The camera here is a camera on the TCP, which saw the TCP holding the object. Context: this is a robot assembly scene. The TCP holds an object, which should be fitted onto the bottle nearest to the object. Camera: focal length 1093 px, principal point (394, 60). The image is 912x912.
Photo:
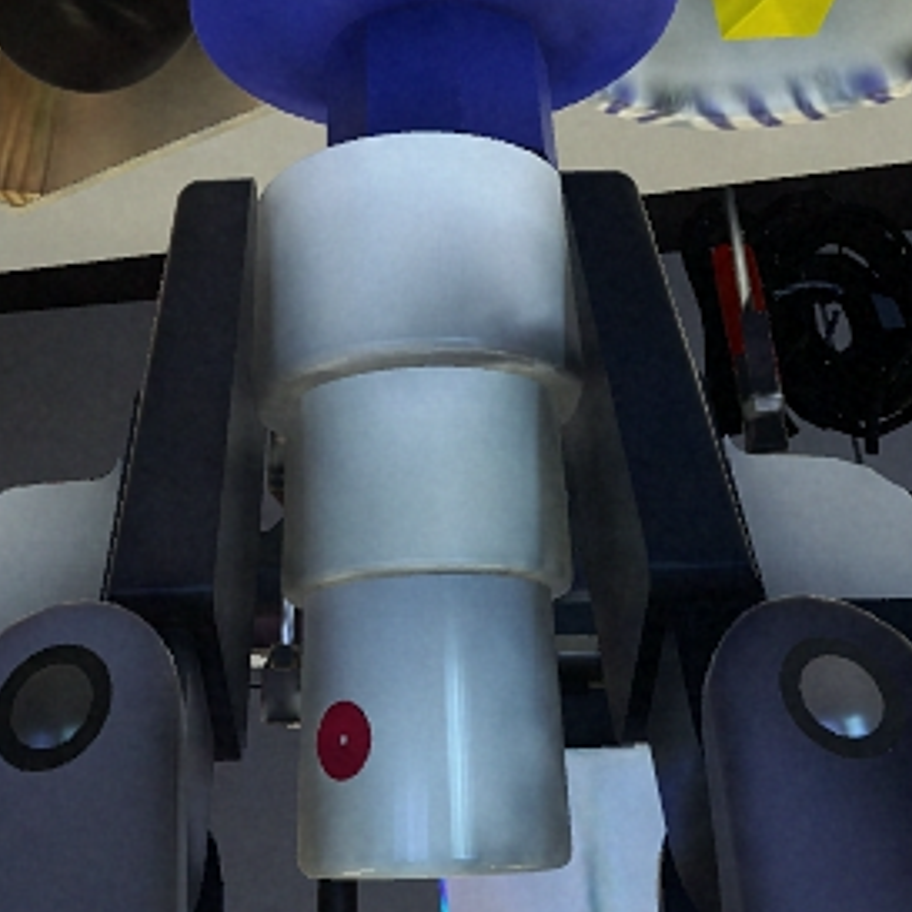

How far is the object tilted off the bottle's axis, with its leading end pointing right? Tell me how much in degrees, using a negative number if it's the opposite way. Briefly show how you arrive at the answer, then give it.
Leading end at (413, 209)
30 mm back along its center line: (431, 581)
If it were straight, that would be at (426, 583)
The difference has a component of 5.9 px right
At about 13.7 px/mm, that's 5.9 / 13.7 = 0.4 mm
Its rear end leans asin(0.4 / 30) = 1° that way, so its leading end points left
=> -1
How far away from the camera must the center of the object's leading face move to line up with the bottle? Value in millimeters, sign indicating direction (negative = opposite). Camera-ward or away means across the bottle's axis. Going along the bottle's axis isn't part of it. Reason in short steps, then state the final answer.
Leading end at (413, 209), bottle at (445, 187)
Gap along the axis ≈ 4.9 mm
Pushed straight on, it lands at (411, 159)
Its miss has a component of 29.2 px towards the camera
Scale that way ≈ 4.83 px/mm
Offset = 29.2 / 4.83 = 6.0 mm
=> 6.0
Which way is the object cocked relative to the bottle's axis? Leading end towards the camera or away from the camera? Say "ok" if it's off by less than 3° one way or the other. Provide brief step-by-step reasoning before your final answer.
If it were straight, the object would be seen about 65° from end-on
It's seen about 63° from end-on
Its rear end leans 65 - 63 = 2° towards the camera, so its leading end points away from the camera
=> ok
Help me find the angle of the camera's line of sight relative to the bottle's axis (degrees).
64°
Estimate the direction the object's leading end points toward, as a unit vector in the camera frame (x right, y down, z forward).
[-0.03, -0.82, 0.57]
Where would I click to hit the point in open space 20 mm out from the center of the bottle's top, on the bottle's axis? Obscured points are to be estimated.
(456, 399)
